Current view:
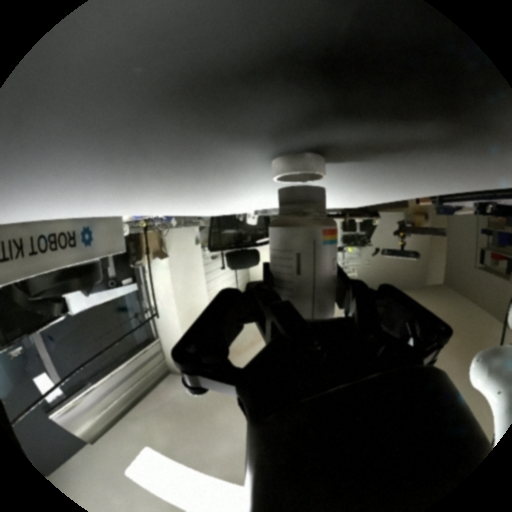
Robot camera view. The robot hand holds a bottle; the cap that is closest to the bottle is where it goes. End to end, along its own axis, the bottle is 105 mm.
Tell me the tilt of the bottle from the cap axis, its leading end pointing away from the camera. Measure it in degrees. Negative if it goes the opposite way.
1
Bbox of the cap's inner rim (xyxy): [276, 172, 323, 182]
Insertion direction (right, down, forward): [-0.07, -0.98, -0.16]
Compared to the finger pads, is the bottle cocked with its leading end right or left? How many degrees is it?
Left, 2°
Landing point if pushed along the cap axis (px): (300, 177)
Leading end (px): (301, 189)
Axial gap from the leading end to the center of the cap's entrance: 9.3 mm
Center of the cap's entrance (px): (299, 178)
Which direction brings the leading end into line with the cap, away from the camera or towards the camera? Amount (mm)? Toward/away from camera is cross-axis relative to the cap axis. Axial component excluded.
Can't tell exactly from this view: somewhere between 5.0 mm towards and 12.0 mm away. I'd look again from closer, or from another side.
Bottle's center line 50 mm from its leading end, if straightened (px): (305, 257)
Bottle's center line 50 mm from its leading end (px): (303, 257)
